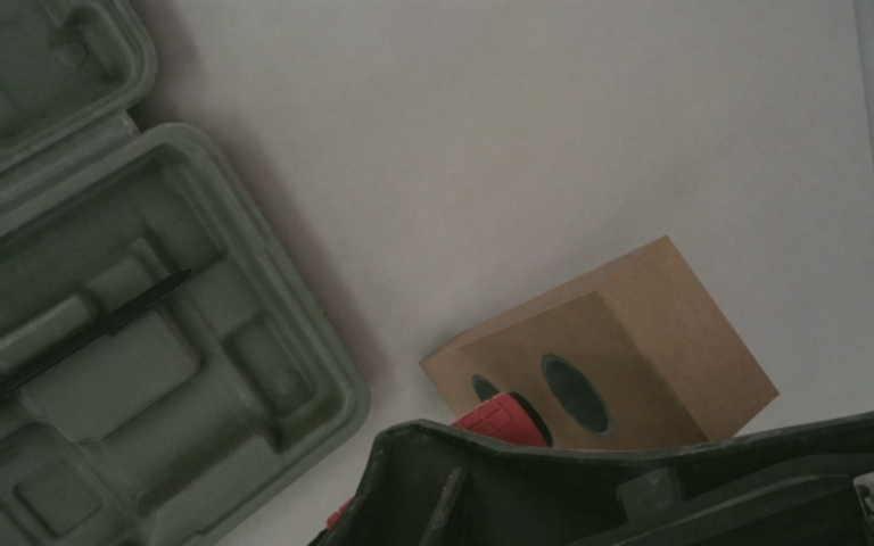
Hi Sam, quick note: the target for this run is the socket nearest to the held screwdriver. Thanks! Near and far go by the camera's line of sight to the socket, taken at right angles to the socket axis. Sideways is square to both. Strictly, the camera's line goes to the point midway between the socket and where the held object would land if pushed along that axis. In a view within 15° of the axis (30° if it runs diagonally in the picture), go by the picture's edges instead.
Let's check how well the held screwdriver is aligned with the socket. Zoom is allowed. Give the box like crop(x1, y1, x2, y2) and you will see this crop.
crop(470, 270, 650, 450)
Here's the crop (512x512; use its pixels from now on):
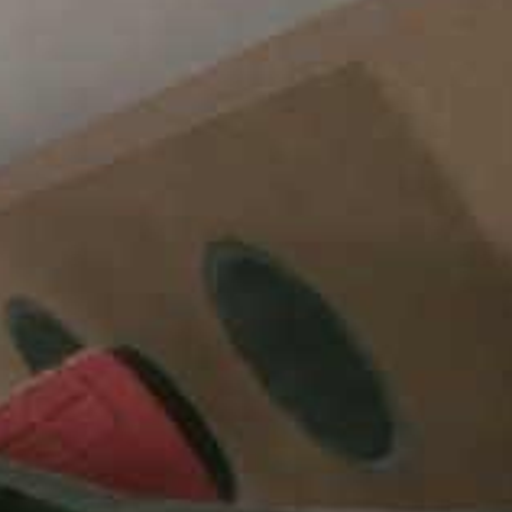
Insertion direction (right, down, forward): [0.78, -0.54, 0.32]
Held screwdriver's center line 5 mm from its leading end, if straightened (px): [146, 446]
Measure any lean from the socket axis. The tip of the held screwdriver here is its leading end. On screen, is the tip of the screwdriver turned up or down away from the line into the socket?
down
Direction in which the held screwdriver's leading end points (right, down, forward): [0.81, -0.55, 0.20]
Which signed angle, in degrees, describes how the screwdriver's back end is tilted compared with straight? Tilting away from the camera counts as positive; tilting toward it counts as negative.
+7°
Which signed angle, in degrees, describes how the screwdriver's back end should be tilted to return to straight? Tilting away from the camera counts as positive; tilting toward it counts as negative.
-7°
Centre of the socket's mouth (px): [302, 358]
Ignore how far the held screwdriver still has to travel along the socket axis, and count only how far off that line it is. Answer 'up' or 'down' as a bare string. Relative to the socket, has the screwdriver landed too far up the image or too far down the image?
up
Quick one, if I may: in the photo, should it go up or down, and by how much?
Down, 2.5 mm
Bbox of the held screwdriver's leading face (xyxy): [127, 330, 253, 495]
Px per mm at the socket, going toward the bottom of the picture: 11.5
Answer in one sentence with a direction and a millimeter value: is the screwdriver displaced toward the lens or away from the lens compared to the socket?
It is displaced 2.8 mm toward the lens.
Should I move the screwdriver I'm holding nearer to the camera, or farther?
I should move it farther.
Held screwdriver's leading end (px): [189, 412]
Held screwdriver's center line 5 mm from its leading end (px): [143, 446]
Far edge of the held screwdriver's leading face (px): [174, 425]
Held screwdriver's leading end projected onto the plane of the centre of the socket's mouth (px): [293, 329]
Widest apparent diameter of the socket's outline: 256 px
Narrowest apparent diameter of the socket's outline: 91 px
